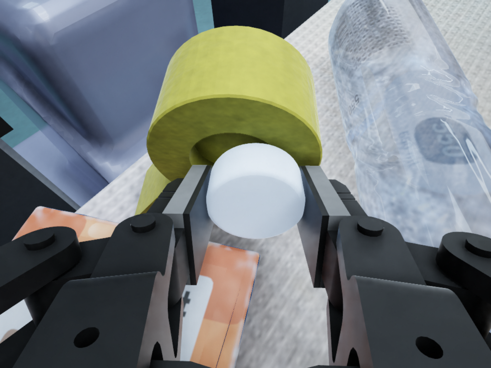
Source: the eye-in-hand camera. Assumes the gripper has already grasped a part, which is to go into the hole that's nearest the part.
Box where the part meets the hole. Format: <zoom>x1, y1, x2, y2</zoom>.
<zoom>150, 80, 350, 280</zoom>
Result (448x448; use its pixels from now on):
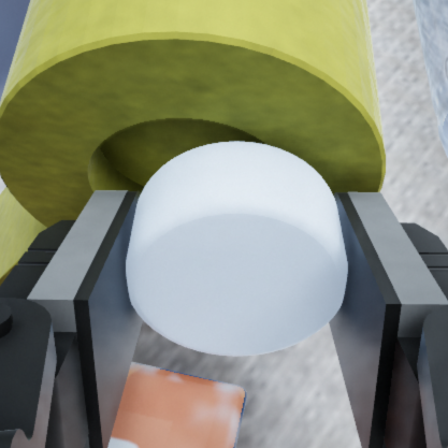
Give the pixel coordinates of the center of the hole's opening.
(188, 185)
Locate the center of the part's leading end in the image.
(236, 221)
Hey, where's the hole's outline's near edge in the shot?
(189, 118)
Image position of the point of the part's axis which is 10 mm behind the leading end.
(235, 266)
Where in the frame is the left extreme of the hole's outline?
(88, 180)
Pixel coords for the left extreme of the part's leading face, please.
(135, 216)
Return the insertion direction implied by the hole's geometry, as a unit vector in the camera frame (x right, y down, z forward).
[0.05, -0.85, 0.52]
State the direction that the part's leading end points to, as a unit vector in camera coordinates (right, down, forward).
[0.03, -0.67, 0.74]
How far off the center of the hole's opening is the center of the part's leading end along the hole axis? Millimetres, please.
6 mm
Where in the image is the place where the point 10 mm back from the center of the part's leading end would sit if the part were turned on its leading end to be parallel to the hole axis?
(234, 277)
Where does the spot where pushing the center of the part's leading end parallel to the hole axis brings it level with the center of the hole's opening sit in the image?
(237, 188)
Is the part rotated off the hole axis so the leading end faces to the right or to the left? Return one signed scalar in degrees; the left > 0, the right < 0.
0
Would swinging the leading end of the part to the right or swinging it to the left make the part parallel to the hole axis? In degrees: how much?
0°
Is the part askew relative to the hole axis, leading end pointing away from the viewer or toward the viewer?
away
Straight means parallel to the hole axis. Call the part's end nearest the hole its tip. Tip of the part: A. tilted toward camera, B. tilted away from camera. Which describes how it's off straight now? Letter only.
B
